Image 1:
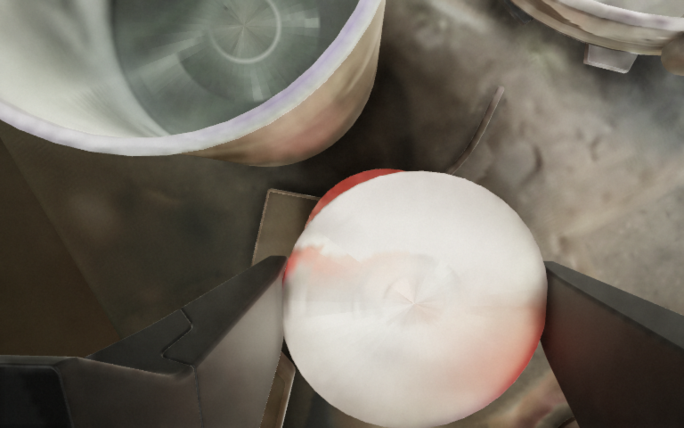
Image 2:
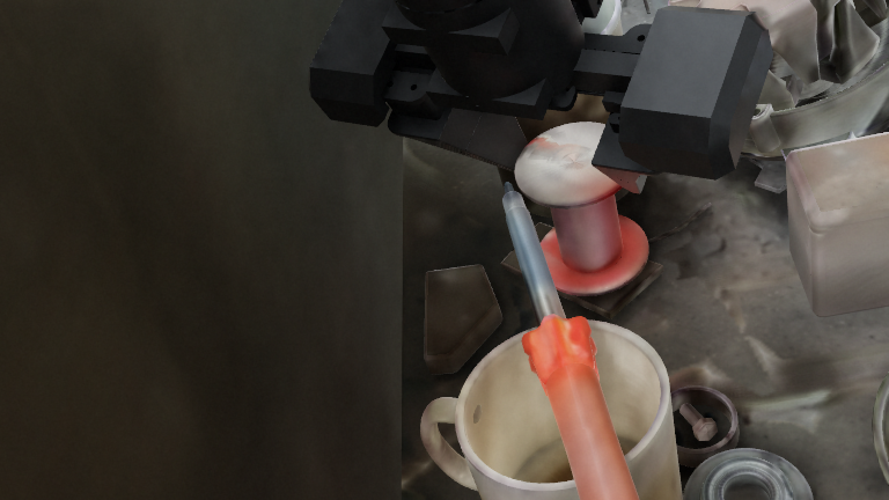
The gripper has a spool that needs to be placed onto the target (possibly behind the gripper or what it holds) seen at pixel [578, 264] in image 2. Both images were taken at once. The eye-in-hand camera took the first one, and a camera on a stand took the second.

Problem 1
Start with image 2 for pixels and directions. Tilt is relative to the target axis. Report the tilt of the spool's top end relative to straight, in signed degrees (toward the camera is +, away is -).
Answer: +2°
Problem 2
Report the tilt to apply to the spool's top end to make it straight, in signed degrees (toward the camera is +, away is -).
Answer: -2°
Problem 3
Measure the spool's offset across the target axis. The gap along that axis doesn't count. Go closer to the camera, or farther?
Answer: Farther.
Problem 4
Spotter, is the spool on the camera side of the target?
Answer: Yes
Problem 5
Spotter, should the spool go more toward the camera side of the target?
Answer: No
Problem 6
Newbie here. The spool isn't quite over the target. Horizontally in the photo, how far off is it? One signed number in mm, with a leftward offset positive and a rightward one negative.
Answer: -8 mm
